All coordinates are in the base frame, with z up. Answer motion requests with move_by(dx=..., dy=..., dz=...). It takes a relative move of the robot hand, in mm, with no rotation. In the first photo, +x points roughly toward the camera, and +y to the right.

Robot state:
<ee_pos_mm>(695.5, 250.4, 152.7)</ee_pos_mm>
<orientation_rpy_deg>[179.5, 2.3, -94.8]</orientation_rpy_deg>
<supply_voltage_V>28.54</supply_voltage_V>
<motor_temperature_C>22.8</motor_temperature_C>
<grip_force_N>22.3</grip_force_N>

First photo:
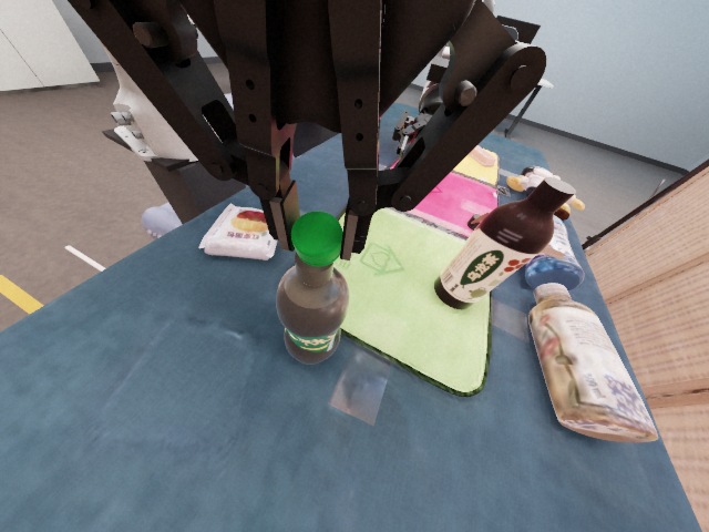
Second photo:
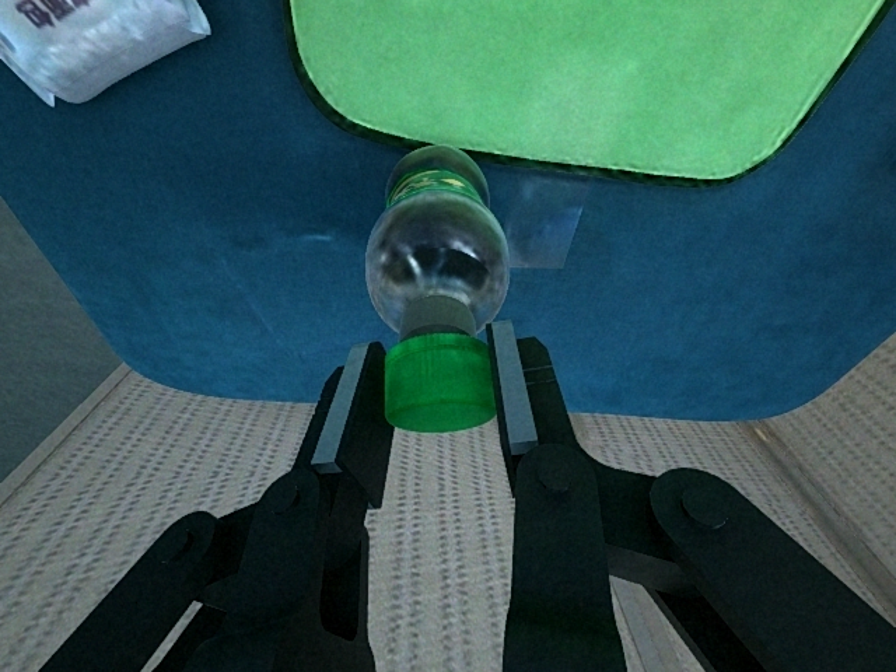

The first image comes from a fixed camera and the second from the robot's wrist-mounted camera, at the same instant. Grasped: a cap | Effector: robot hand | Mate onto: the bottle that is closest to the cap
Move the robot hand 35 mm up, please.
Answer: move_by(dx=0.0, dy=0.0, dz=35.0)

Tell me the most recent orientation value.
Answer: [179.5, 2.3, -94.8]
